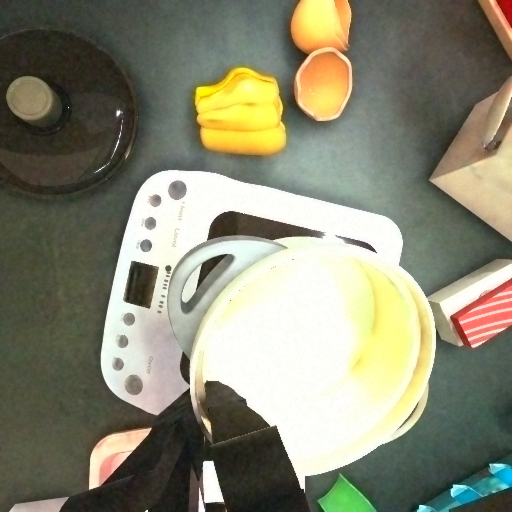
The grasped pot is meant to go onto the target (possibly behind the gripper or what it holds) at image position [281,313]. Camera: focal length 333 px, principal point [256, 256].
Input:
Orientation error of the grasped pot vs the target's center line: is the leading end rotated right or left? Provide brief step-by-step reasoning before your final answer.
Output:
Leading end at [285, 317]
50 mm back along its center line: [316, 364]
If it were straight, that would be at [307, 339]
The difference has a component of 10.7 px right
At about 2.17 px/mm, that's 10.7 / 2.17 = 4.9 mm
Its tail end leans asin(4.9 / 50) = 6° that way, so its leading end points left
Final answer: left

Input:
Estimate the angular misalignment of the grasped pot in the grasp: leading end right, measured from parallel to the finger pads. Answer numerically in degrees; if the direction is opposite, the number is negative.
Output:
-3

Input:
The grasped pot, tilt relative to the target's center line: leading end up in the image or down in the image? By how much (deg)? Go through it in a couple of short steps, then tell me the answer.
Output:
Leading end at [285, 317]
50 mm back along its center line: [316, 364]
If it were straight, that would be at [307, 339]
The difference has a component of 26.6 px down in the image
At about 2.21 px/mm, that's 26.6 / 2.21 = 12.0 mm
Its tail end leans asin(12.0 / 50) = 14° that way, so its leading end points up in the image
Final answer: 14° up

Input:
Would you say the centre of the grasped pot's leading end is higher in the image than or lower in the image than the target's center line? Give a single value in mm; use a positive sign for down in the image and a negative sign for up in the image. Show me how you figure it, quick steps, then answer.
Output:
Leading end at [285, 317], target at [281, 313]
Gap along the axis ≈ 15.6 mm
Pushed straight on, it lands at [280, 312]
Its miss has a component of 1.4 px up in the image
Scale that way ≈ 1.55 px/mm
Offset = 1.4 / 1.55 = 0.9 mm
Final answer: -0.9
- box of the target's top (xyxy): [143, 168, 409, 448]
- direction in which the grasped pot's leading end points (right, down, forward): [-0.21, -0.26, 0.94]
